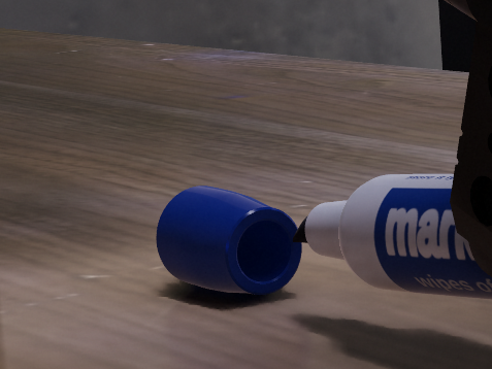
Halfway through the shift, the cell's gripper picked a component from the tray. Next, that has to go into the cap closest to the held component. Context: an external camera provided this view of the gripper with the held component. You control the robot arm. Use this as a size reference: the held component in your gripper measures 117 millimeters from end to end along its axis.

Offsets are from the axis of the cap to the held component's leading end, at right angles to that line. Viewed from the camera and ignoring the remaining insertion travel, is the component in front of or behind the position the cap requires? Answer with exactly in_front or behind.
in_front
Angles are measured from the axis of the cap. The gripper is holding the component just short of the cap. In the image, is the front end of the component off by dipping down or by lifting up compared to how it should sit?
down
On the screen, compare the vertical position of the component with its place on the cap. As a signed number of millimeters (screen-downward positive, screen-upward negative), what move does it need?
+4.3 mm
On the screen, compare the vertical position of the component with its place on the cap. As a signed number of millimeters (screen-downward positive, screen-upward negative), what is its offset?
-4.3 mm
